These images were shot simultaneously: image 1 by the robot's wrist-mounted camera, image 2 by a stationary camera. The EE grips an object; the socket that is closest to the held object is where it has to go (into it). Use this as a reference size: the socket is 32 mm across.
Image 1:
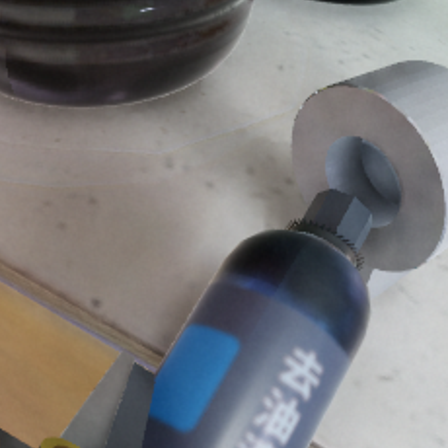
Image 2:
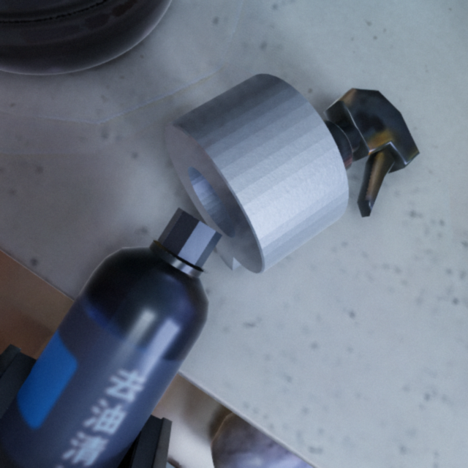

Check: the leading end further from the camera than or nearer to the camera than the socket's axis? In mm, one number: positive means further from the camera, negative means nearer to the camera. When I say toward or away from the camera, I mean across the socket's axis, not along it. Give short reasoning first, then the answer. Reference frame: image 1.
Image 1: leading end at [344, 209], socket at [361, 182]
Image 2: leading end at [200, 221], socket at [211, 203]
Let g be the gap along the axis, d the offset away from image 1's camera, and s the offset downward in image 1
s ≈ 5.2 mm
In image 1 it looks 9.4 mm out along the axis: 0.74 g + 0.68 d - 0.01 s = 9.4
In image 2 it looks 7.5 mm out along the axis: 0.98 g + 0.21 d + 0.04 s = 7.5
Solving: g = 5.8 mm, d = 7.6 mm
Answer: 7.6

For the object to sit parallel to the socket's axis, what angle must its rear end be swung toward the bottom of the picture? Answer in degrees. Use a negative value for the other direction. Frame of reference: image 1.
-26

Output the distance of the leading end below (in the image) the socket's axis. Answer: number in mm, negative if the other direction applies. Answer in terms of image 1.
5.2

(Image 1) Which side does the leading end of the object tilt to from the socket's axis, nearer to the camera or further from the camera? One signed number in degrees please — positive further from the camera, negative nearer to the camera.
-5
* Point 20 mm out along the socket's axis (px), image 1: [319, 204]
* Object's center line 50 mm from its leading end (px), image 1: [273, 335]
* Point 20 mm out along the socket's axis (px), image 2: [166, 231]
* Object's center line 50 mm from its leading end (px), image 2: [133, 326]
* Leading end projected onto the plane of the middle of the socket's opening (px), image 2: [212, 213]
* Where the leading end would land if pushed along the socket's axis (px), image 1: [356, 203]

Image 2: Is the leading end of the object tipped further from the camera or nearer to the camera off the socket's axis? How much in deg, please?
Nearer, 10 degrees

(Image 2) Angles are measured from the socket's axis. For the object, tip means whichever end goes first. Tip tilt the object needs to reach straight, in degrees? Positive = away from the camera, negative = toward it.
+10°
